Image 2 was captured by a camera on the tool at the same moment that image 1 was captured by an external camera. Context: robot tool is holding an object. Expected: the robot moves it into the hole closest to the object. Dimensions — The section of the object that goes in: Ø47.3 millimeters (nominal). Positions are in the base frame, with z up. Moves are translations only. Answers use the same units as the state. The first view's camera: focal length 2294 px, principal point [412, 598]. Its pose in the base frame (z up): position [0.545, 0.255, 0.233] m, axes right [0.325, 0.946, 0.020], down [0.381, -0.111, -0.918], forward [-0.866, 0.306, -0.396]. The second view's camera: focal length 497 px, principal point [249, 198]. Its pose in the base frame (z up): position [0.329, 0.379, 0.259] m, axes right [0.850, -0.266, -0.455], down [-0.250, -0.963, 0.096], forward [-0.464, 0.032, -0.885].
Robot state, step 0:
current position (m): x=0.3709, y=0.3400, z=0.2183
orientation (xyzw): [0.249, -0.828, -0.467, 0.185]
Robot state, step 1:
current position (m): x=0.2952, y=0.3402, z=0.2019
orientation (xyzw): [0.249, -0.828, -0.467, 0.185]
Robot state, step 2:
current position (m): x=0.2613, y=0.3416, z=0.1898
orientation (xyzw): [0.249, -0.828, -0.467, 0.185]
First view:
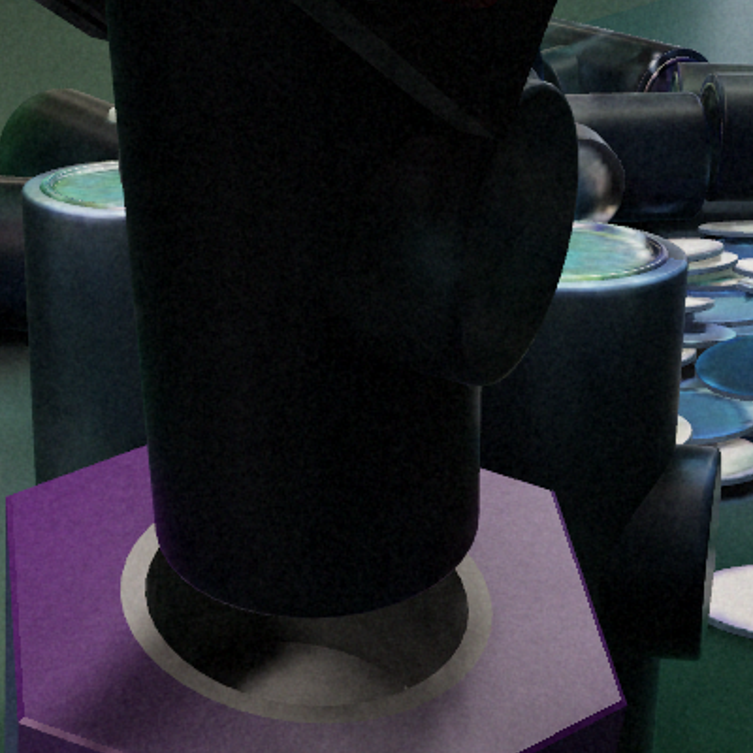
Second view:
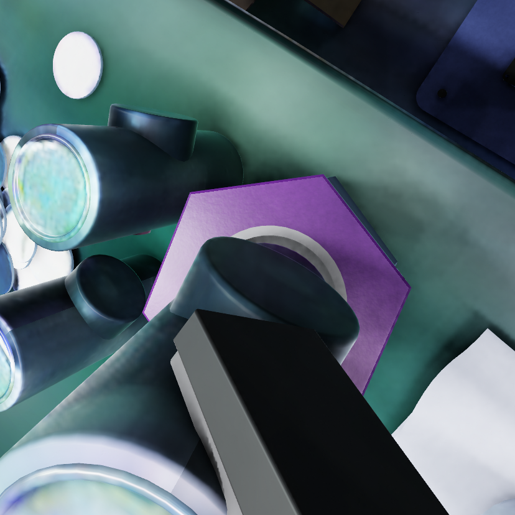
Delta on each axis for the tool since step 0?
x=-0.1096, y=0.0016, z=-0.0285
